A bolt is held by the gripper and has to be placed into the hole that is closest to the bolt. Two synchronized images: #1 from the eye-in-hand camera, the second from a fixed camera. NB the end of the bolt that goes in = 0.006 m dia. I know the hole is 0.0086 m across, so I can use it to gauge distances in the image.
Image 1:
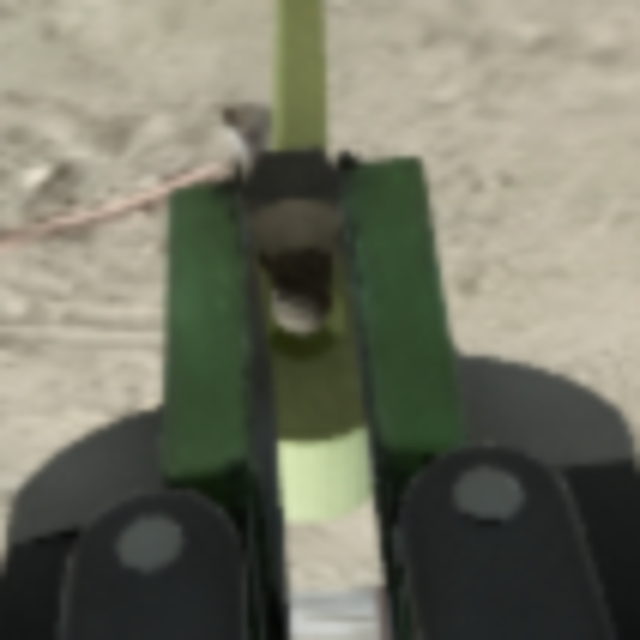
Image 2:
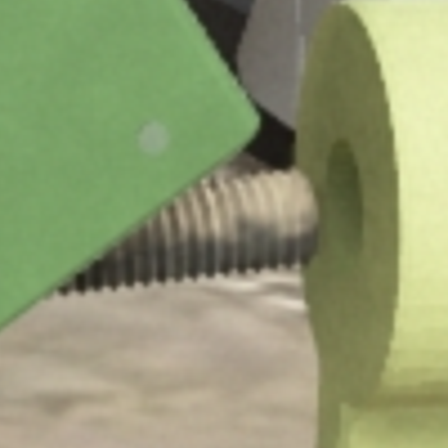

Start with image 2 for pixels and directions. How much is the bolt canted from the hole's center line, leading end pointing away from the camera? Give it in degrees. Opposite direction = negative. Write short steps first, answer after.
If it were straight, the bolt would be seen about 75° from end-on
It's seen about 76° from end-on
Its back end leans 76 - 75 = 1° away from the camera, so its leading end points toward the camera
Final answer: -1
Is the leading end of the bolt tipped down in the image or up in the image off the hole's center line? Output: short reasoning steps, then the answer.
Leading end at (308, 216)
10 mm back along its center line: (148, 235)
If it were straight, that would be at (147, 222)
The difference has a component of 13.5 px down in the image
At about 17.16 px/mm, that's 13.5 / 17.16 = 0.8 mm
Its back end leans asin(0.8 / 10) = 5° that way, so its leading end points up in the image
Final answer: Up
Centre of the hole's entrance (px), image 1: (301, 316)
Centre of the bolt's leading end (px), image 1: (302, 306)
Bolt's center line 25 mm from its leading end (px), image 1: (293, 198)
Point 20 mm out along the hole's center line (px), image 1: (299, 251)
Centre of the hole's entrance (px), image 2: (343, 209)
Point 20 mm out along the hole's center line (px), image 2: (18, 221)
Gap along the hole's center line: 2.2 mm
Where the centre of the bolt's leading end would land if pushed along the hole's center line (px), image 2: (342, 215)
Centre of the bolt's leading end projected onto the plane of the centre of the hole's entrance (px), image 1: (302, 312)
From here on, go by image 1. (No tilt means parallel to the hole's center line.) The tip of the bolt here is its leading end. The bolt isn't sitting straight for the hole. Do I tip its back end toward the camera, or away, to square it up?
Toward
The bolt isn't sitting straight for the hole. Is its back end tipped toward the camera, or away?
Away
